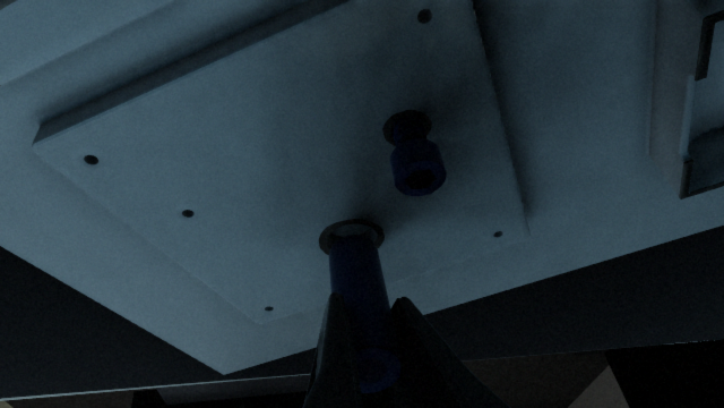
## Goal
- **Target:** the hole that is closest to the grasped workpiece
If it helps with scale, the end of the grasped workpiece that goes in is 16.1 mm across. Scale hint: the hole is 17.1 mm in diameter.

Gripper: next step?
Tilt the grasped workpiece's back end 20 deg further from the camera, pivoting on its leading end. Then push it straight in.
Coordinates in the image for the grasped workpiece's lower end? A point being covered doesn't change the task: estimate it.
(353, 254)
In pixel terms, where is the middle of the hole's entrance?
(352, 240)
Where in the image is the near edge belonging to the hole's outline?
(350, 224)
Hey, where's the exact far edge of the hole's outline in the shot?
(354, 254)
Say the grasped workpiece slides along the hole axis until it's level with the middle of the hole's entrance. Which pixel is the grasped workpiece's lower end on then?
(351, 240)
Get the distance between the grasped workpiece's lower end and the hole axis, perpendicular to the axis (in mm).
0.2
